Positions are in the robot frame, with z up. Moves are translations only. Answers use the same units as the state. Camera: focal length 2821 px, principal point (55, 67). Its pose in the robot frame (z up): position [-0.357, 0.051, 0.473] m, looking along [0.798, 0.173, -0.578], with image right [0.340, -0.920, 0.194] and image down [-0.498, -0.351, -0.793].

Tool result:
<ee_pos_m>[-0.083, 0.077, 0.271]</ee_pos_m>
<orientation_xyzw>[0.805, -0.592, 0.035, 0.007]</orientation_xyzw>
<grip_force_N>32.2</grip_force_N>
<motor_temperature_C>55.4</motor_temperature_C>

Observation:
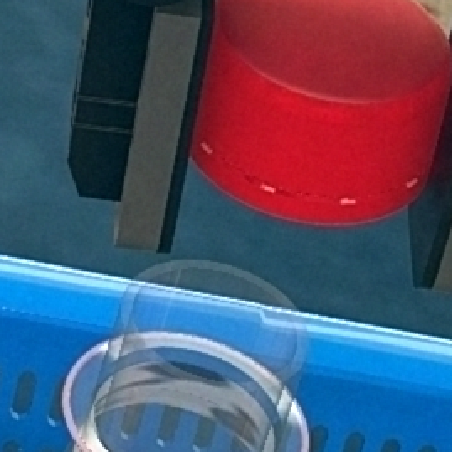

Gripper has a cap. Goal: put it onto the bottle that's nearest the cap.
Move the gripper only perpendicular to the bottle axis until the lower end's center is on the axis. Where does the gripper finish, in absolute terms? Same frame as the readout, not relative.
[-0.083, 0.081, 0.271]
